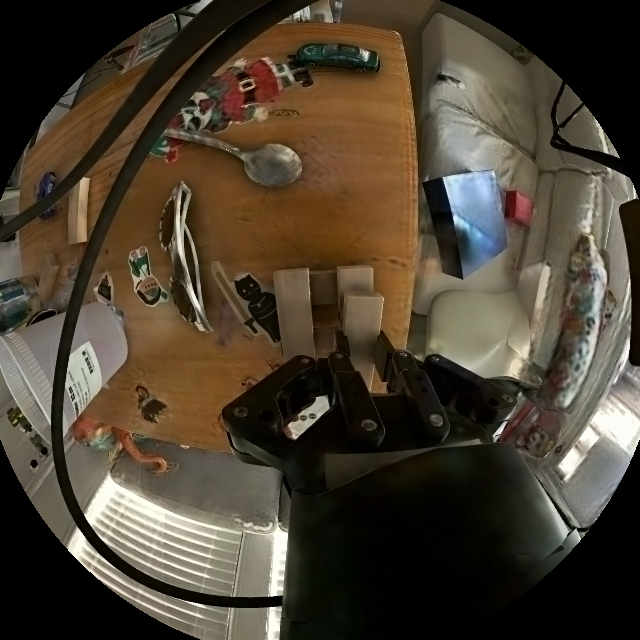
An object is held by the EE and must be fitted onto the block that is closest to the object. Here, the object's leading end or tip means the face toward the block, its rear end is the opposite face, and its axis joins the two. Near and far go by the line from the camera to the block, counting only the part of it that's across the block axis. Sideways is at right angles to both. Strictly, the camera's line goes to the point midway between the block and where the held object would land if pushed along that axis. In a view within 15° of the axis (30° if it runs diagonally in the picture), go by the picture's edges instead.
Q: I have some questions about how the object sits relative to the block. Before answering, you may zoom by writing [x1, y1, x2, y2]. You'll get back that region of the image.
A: [260, 280, 460, 480]
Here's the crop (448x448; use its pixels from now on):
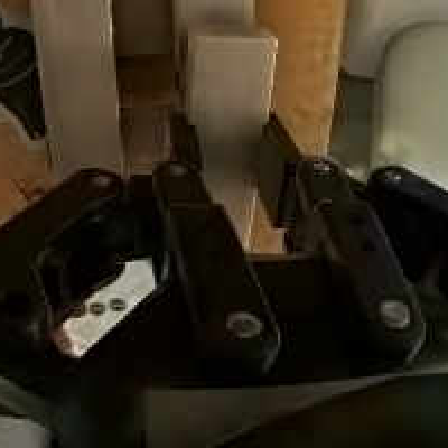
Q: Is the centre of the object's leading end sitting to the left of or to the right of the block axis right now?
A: left
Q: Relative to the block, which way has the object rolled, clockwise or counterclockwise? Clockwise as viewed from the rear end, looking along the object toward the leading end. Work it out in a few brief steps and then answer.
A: Across its leading end, its midline runs from (181, 133) to (253, 134)
Matched to the block, that would run from (181, 136) to (253, 131)
So it's rolled about 5° clockwise
Final answer: clockwise
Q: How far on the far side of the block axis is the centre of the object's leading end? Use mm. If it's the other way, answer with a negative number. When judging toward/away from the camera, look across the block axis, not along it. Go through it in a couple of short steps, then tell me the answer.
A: Leading end at (217, 134), block at (217, 87)
Gap along the axis ≈ 2.6 mm
Pushed straight on, it lands at (216, 131)
Its miss has a component of 39.6 px to the far side
Scale that way ≈ 2.72 px/mm
Offset = 39.6 / 2.72 = 14.6 mm
Final answer: 14.6
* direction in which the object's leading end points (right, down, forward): [-0.01, -0.36, 0.93]
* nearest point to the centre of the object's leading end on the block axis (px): (218, 90)
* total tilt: 1°
